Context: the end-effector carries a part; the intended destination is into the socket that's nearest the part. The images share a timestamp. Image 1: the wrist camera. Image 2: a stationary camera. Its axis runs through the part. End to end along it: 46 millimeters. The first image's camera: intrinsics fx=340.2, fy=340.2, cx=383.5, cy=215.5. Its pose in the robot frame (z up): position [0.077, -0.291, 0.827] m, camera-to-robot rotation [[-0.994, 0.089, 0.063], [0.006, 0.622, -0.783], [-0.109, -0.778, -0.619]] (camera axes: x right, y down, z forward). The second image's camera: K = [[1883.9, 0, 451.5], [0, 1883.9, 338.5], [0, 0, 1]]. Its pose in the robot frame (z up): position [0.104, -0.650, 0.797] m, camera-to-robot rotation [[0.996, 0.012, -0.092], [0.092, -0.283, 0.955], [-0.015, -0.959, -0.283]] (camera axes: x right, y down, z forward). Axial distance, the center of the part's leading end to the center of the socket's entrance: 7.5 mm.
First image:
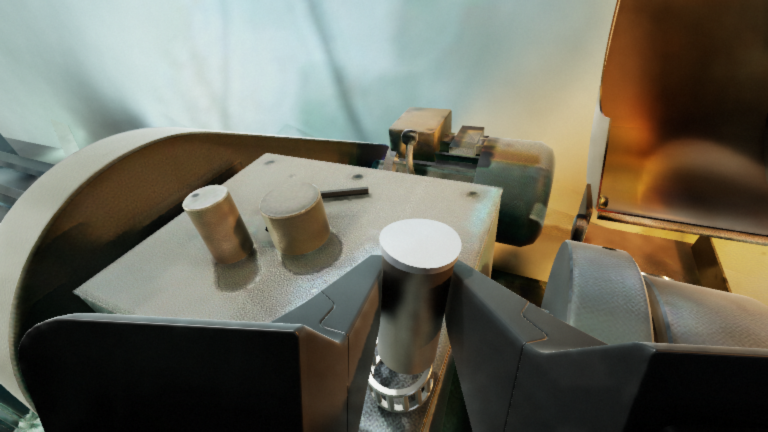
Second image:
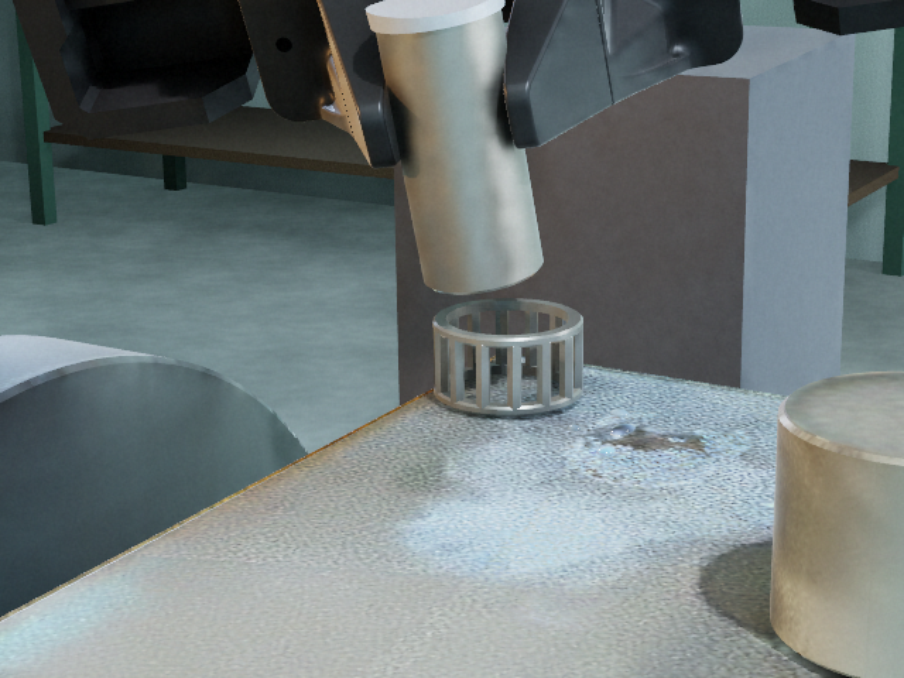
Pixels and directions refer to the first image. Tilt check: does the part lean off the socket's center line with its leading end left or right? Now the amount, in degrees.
9 degrees left
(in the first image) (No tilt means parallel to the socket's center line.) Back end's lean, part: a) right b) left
a
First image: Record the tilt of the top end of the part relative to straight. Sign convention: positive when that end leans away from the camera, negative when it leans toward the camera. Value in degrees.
5°
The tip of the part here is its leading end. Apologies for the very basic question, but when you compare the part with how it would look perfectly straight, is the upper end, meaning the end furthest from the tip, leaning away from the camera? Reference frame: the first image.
Yes
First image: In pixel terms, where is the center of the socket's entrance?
(397, 360)
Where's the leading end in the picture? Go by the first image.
(406, 348)
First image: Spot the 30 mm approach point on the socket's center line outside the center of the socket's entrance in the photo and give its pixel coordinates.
(388, 308)
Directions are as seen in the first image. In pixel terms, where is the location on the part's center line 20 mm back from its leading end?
(411, 307)
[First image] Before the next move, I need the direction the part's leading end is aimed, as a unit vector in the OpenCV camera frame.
[-0.04, 0.84, 0.54]
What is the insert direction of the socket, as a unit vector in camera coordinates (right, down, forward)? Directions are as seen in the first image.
[0.11, 0.78, 0.62]
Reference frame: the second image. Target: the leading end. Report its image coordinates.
(484, 273)
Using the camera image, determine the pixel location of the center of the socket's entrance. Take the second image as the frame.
(508, 317)
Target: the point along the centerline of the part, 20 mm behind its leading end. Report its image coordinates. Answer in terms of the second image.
(462, 156)
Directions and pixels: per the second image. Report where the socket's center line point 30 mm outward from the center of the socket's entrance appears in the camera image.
(506, 136)
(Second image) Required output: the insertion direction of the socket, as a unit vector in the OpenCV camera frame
[0.01, 0.96, 0.28]
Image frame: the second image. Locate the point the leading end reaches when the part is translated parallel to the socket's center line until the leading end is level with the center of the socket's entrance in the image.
(484, 317)
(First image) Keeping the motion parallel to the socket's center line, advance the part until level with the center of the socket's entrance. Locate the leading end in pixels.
(408, 359)
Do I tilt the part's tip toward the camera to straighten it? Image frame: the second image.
Yes.
